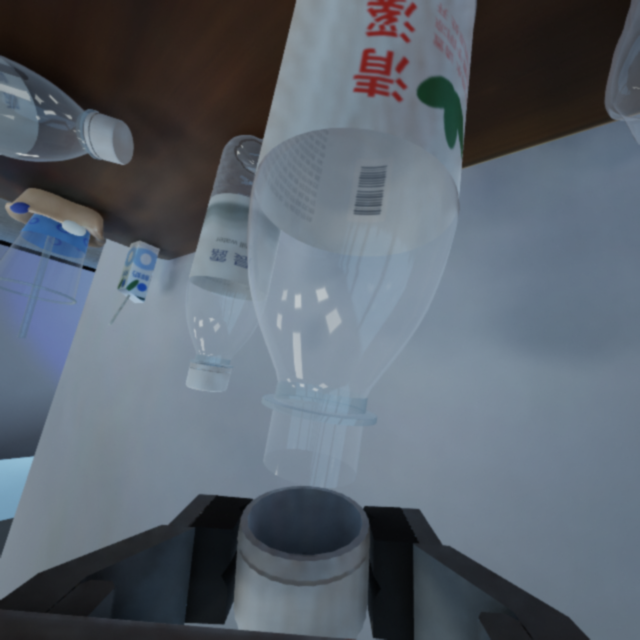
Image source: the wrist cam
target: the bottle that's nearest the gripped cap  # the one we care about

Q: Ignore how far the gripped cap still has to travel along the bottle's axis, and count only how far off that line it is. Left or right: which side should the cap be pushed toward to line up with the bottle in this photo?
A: left

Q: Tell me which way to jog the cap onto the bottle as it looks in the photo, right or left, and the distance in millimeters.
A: Left, 0.9 millimeters

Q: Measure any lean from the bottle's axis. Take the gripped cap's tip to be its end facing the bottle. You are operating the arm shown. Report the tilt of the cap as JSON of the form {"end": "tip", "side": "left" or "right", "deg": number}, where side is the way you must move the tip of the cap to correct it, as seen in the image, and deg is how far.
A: {"end": "tip", "side": "right", "deg": 7}

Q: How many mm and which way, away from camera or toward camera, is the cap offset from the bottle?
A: 7.8 mm toward the camera.
